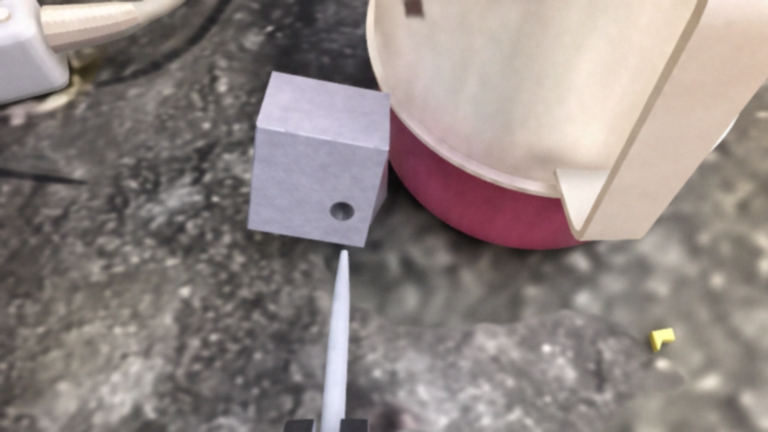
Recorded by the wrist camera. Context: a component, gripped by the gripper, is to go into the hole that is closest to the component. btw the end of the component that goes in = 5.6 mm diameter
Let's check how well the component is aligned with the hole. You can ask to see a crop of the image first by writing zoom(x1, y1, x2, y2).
zoom(280, 150, 430, 300)
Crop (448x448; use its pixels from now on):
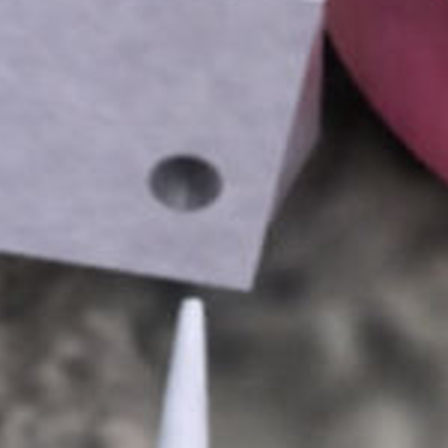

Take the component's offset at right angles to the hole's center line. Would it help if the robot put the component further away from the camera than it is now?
No

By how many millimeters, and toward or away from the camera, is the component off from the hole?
9.1 mm away from the camera.

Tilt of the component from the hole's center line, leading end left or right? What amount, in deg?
Left, 1°

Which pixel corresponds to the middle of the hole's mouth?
x=185, y=183

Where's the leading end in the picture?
x=192, y=305

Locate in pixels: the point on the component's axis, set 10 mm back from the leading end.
x=187, y=372

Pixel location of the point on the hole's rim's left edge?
x=150, y=179

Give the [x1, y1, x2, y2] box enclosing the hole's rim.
[150, 156, 220, 209]

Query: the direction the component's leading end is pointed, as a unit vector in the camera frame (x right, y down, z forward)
[0.00, -0.68, 0.73]

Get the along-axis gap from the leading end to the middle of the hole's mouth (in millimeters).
10.3 mm

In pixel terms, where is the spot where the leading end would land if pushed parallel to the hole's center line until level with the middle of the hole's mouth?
x=198, y=244

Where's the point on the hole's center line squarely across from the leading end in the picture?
x=179, y=244
